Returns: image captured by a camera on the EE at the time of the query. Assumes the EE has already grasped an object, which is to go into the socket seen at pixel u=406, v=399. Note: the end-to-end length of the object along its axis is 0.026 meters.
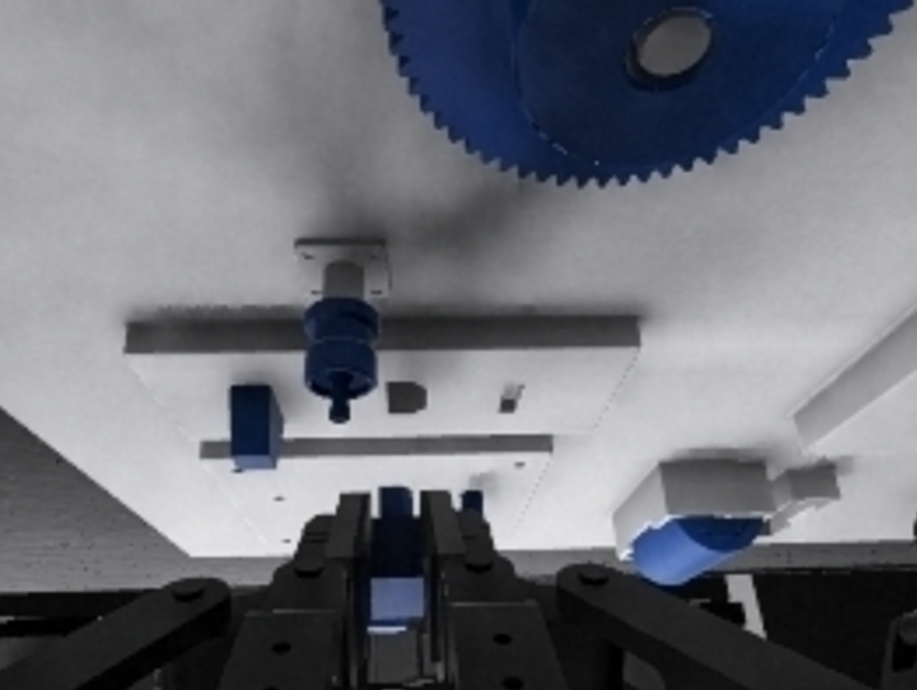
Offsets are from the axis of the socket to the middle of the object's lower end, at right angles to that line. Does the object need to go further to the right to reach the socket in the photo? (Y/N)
Y

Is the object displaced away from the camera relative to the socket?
Yes

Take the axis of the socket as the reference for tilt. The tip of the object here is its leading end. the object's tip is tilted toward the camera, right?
no
